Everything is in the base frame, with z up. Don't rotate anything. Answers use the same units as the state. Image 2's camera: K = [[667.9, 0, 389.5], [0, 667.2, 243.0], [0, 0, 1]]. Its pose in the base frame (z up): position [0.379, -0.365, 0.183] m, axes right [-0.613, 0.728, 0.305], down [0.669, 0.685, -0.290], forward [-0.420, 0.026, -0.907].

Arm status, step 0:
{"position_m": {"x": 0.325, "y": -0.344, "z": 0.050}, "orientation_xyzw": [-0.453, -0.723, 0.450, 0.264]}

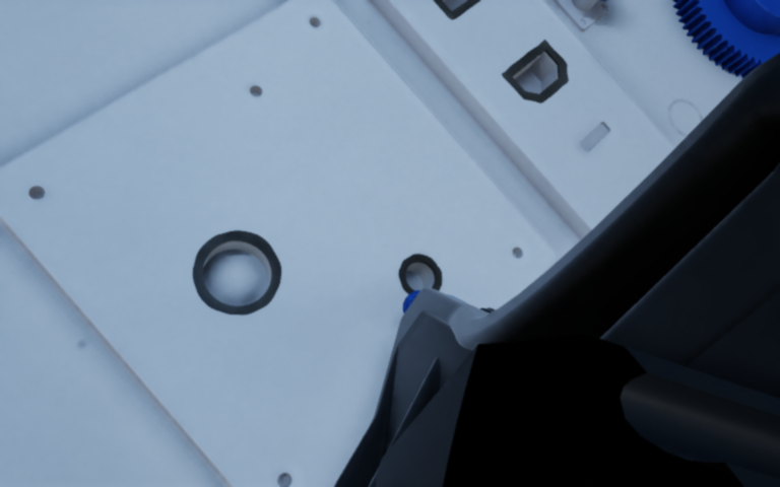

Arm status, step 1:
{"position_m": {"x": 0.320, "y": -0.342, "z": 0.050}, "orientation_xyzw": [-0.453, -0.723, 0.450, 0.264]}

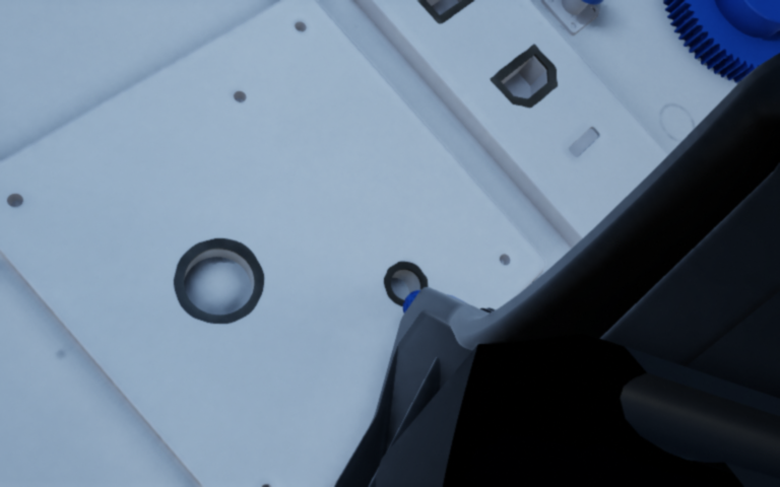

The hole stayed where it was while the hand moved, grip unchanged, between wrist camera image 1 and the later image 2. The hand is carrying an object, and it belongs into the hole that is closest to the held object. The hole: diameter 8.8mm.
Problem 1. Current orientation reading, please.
[-0.453, -0.723, 0.450, 0.264]
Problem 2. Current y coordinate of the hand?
-0.342
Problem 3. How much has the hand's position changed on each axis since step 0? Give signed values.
{"x": -0.005, "y": 0.002, "z": 0.000}
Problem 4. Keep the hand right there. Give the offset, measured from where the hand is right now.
{"x": 0.000, "y": 0.000, "z": 0.000}
